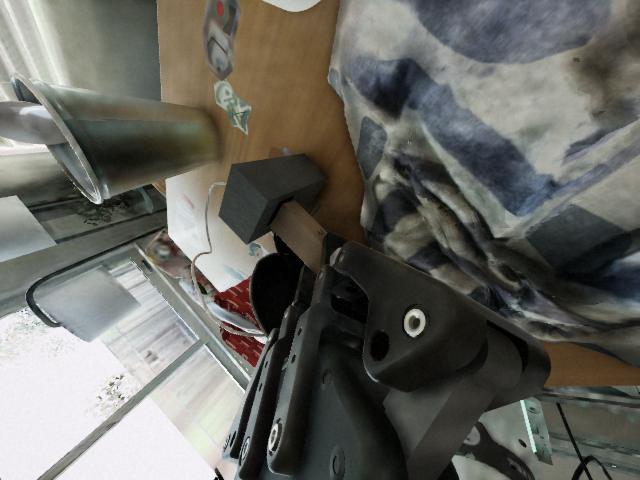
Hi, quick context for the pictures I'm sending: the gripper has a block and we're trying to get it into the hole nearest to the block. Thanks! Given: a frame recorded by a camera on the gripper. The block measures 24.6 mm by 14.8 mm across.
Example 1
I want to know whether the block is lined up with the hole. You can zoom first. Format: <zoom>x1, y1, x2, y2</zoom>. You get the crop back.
<zoom>240, 190, 340, 290</zoom>
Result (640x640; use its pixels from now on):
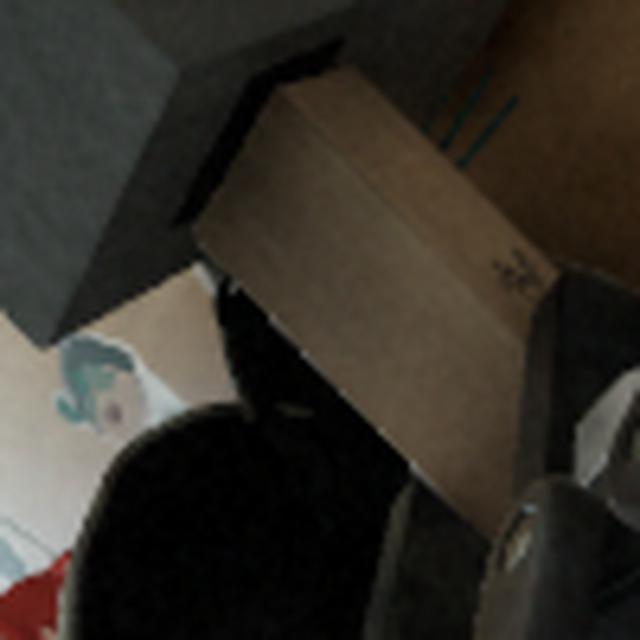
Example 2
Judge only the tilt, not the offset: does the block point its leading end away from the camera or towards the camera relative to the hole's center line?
Away
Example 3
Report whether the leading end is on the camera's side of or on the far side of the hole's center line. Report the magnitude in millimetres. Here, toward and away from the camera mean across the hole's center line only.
Hard to tell from this view: probably between 8.0 mm to the camera's side and 3.0 mm to the far side. A closer look or another angle would help.
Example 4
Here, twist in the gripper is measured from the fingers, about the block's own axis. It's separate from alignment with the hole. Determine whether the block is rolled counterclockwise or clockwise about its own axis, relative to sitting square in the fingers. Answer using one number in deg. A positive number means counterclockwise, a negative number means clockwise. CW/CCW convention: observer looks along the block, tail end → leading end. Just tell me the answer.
5
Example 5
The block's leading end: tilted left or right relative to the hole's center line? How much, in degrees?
0°
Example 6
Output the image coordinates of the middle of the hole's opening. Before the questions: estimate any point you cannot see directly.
[256, 135]
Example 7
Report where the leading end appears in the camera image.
[269, 149]
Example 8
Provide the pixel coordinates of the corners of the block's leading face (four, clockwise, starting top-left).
[274, 85], [353, 62], [265, 202], [187, 235]
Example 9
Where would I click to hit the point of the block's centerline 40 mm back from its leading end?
[503, 388]
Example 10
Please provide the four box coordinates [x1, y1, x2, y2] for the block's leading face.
[187, 62, 353, 235]
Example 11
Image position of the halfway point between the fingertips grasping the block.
[557, 426]
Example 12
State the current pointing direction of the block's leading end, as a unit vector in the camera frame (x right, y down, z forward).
[-0.70, -0.71, 0.11]
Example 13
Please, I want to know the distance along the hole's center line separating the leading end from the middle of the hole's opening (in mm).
2.5 mm
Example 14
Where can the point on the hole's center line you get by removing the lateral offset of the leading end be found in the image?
[270, 149]
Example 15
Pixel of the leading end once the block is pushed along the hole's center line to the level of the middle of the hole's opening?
[255, 135]
